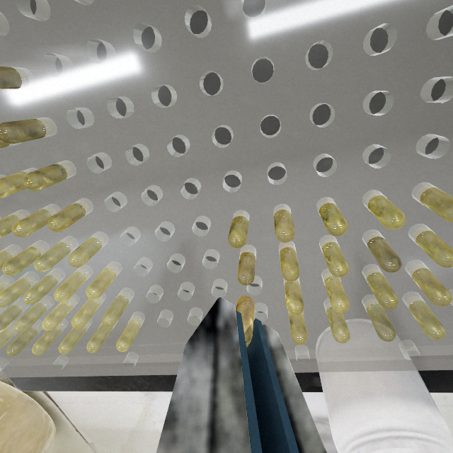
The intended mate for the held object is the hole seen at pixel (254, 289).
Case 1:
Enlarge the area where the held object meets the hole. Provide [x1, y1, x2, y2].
[160, 230, 320, 390]
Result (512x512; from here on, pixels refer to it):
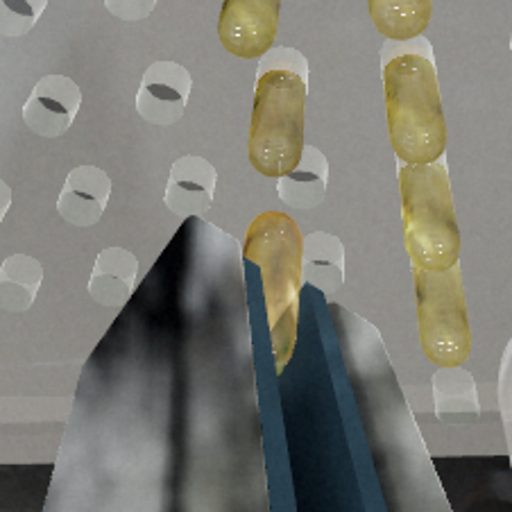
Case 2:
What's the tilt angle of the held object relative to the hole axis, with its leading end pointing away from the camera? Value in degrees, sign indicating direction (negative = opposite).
+3
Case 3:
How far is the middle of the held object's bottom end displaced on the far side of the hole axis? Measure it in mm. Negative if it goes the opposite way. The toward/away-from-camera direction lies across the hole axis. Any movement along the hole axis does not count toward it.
-10.0
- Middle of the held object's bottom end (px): (275, 221)
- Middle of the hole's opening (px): (302, 190)
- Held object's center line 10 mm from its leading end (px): (268, 290)
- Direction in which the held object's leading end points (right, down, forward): [0.13, -0.41, 0.90]
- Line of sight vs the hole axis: 40°
